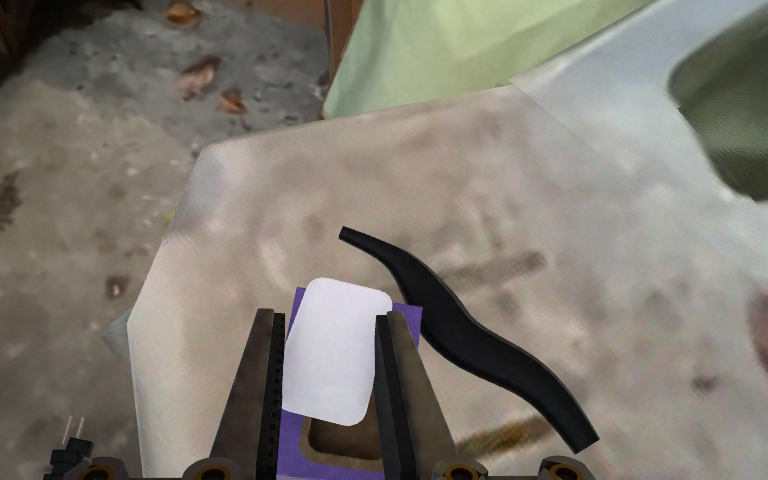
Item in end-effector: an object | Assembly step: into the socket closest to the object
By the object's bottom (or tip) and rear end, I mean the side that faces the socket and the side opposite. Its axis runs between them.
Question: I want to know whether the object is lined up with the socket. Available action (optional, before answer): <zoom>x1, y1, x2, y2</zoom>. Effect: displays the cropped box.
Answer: <zoom>210, 200, 490, 480</zoom>
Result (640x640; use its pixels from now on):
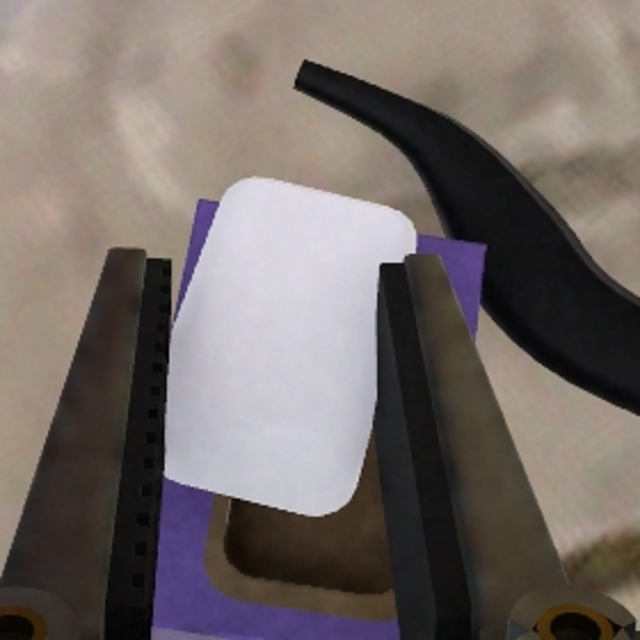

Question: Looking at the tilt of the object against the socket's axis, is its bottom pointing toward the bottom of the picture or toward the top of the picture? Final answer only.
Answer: Down

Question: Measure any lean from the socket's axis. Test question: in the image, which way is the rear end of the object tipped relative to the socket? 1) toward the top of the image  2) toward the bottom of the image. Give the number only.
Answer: 1

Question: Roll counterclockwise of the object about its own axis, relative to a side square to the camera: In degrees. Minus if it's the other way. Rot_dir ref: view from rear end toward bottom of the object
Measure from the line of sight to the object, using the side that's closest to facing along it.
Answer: -10

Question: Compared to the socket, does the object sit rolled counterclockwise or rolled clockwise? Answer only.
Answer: Clockwise

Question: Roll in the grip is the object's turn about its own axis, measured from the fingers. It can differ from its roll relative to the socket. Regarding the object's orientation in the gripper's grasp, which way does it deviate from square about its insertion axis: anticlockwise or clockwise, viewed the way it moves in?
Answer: Clockwise

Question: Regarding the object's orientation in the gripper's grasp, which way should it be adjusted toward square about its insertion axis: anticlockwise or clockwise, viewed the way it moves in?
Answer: Anticlockwise

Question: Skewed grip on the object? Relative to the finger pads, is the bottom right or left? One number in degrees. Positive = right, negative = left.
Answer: 0
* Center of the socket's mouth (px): (331, 445)
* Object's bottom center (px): (283, 371)
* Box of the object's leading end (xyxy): [143, 233, 407, 529]
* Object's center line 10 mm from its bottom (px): (287, 328)
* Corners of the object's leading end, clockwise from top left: (233, 233), (407, 275), (341, 529), (143, 479)
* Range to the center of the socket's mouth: 24.2 cm
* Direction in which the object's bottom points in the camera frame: [-0.11, 0.66, 0.74]

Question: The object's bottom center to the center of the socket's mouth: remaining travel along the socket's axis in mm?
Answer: Can't tell exactly from nearly end-on: probably 18 to 43 mm. A look from the side would help.
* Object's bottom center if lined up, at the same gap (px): (348, 378)
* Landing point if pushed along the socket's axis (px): (274, 439)
